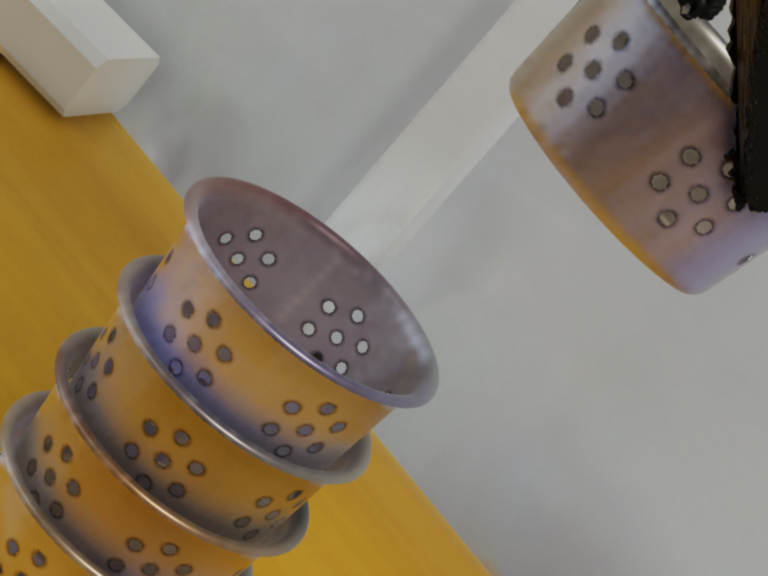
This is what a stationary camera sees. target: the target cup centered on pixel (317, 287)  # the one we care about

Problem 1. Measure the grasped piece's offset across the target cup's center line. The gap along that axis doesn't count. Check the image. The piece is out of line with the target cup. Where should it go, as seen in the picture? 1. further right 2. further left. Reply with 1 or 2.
2
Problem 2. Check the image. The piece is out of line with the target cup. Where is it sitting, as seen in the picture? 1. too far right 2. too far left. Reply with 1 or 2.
1
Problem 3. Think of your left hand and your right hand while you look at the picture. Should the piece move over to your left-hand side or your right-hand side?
It should move over to the left-hand side.
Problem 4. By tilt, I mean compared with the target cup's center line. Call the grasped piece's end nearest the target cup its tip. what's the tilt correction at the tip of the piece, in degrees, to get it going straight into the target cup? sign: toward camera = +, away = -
-4°
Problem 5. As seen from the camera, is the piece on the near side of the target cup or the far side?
near
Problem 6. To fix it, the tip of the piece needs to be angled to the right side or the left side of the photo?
It needs to be angled to the right side.
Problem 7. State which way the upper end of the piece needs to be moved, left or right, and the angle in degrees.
Left, 7 degrees
